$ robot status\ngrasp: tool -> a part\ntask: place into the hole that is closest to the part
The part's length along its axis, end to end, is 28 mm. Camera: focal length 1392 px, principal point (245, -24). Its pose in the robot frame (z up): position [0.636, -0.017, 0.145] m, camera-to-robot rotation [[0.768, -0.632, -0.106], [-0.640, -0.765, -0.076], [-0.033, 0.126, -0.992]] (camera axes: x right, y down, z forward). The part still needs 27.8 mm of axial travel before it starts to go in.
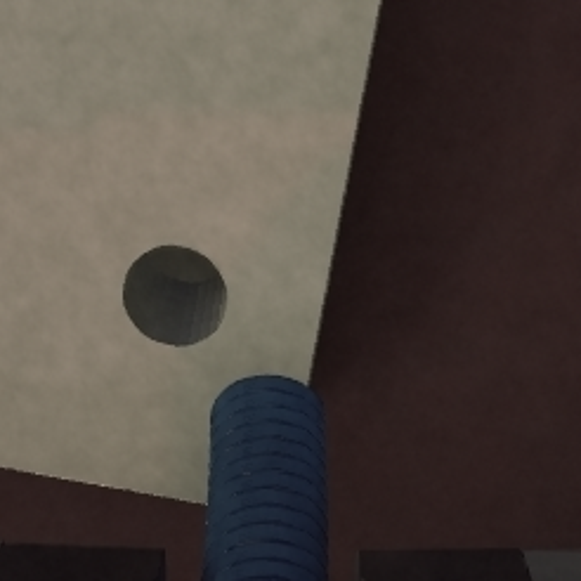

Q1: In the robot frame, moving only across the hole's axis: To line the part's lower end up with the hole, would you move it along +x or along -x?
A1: -x
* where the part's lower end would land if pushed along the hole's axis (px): (273, 273)

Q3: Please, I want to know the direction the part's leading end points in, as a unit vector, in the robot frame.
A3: [0.27, 0.30, -0.92]

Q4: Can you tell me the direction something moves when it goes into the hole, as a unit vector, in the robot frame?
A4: [0.00, 0.00, -1.00]
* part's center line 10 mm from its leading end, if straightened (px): (265, 478)
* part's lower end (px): (268, 408)

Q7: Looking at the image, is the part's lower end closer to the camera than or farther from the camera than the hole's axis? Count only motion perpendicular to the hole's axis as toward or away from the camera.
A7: closer

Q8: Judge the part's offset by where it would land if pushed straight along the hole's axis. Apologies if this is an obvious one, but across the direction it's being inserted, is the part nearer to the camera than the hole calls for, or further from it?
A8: nearer
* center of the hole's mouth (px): (175, 296)
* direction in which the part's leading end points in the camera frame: [0.05, -0.51, 0.86]
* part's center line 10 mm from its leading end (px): (263, 531)

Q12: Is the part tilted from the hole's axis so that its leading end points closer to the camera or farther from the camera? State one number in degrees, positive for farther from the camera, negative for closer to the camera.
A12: -23.7

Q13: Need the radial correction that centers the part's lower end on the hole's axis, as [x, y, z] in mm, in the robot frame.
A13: [-8.2, 4.0, 0.0]
